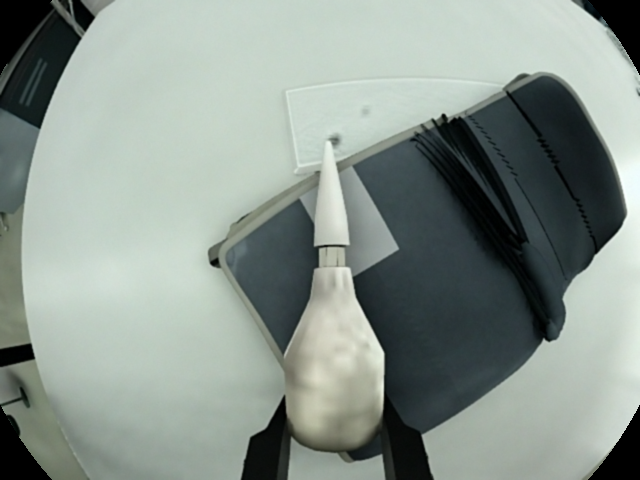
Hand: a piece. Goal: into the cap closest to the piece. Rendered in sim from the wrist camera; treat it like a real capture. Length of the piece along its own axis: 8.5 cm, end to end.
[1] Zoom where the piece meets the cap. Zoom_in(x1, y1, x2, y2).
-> zoom_in(260, 230, 380, 350)
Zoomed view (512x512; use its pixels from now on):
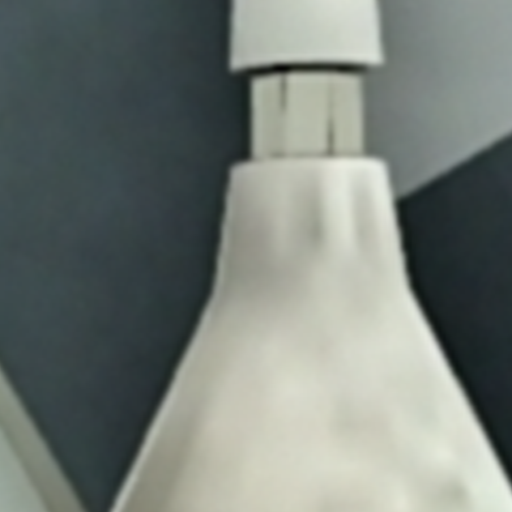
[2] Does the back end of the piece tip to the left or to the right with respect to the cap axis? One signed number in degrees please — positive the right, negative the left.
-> 0
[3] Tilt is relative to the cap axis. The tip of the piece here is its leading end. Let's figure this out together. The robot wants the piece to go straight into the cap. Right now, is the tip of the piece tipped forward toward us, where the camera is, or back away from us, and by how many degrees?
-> Back away from us, 8 degrees.
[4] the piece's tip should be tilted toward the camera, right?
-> yes
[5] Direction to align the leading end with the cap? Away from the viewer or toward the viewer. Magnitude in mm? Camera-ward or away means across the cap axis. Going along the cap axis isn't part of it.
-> Hard to tell from this view: probably between 13 mm toward and 11 mm away. A closer look or another angle would help.
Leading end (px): (306, 82)
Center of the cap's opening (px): (306, 69)
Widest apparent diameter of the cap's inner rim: 127 px
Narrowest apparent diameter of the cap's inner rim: 10 px
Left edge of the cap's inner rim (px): (242, 71)
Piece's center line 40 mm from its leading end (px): (315, 469)
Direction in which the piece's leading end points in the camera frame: [-0.02, -0.97, 0.24]
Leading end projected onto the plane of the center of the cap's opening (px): (305, 69)
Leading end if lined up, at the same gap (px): (307, 82)
